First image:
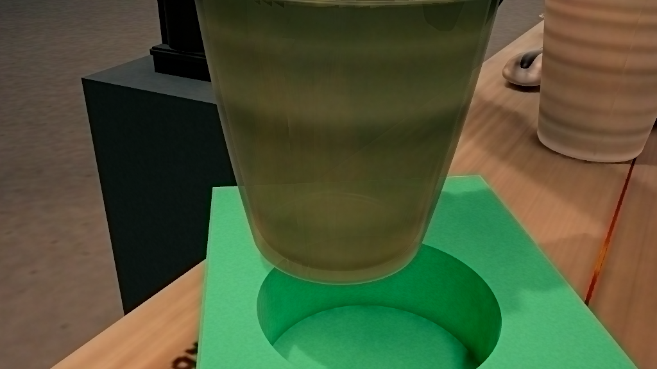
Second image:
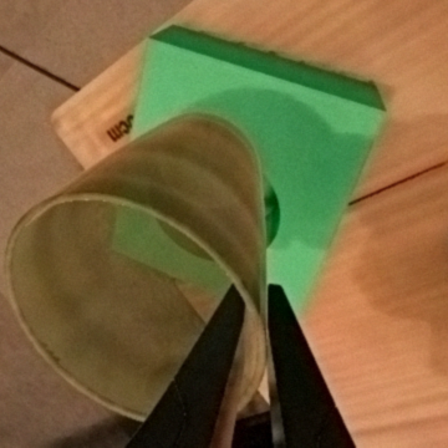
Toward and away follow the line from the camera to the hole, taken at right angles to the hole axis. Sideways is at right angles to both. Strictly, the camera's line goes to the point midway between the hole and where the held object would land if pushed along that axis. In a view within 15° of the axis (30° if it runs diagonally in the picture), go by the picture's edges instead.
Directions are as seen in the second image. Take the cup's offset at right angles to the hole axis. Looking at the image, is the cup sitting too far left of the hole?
Yes
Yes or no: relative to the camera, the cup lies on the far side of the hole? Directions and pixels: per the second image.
No
